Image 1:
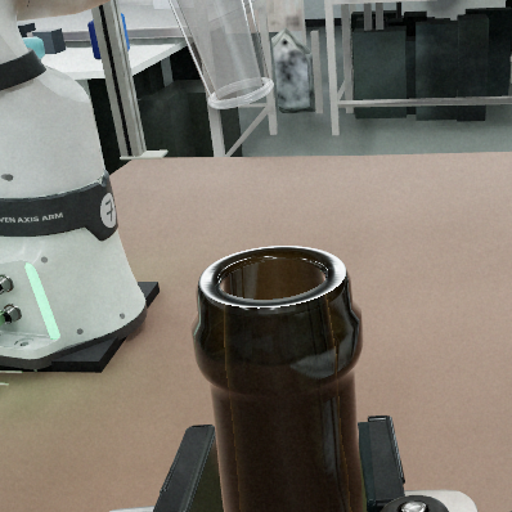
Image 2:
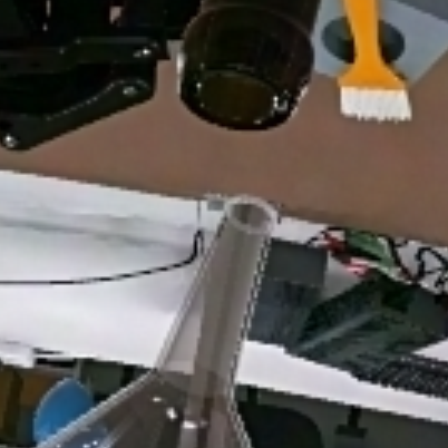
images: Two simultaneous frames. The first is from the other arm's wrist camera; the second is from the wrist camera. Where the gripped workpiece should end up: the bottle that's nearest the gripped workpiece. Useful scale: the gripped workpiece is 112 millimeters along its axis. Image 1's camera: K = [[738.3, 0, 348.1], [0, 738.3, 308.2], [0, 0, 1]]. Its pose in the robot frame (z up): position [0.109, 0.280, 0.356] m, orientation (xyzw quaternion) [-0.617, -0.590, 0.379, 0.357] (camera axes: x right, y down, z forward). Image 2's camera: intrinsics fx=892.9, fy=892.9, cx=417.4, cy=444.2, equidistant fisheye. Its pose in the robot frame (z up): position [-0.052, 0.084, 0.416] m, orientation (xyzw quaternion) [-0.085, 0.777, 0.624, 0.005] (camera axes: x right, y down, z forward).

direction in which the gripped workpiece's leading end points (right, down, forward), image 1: [0.24, 0.81, 0.53]
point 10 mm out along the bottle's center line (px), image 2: [227, 135]
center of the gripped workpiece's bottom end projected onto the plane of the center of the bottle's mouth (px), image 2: [276, 97]
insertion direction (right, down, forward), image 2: [0.11, -0.97, 0.22]
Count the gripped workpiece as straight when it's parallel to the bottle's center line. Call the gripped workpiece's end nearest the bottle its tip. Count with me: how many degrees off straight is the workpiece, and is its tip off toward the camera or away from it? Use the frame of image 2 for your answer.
10 degrees, away from the camera.
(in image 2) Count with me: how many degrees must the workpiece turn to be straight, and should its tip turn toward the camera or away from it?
10 degrees, toward the camera.
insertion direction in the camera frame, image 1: [0.05, 0.89, 0.46]
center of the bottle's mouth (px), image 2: [235, 100]
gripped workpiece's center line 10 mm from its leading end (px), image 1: [224, 41]
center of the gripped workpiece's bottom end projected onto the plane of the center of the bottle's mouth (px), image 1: [259, 254]
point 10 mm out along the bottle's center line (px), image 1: [267, 224]
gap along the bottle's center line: 31 mm
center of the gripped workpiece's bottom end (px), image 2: [251, 211]
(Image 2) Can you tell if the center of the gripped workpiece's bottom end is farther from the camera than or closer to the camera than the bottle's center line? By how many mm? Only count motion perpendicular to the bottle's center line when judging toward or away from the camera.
5 mm closer
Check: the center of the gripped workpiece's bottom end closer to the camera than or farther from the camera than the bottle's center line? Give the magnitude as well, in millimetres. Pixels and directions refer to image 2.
5 mm closer
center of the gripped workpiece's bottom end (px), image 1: [242, 97]
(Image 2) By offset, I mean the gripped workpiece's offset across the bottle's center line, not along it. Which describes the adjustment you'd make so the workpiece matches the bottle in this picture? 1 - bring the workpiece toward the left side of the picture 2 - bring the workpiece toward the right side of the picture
1
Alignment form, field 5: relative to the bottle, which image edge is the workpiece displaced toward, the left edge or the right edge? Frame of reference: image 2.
Right edge
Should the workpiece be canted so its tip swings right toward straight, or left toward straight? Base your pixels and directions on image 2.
Left
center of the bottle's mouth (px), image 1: [273, 274]
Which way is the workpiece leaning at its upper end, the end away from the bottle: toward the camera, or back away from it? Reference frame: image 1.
Toward the camera
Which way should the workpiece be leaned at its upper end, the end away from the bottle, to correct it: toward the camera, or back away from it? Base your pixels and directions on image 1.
Back away from it
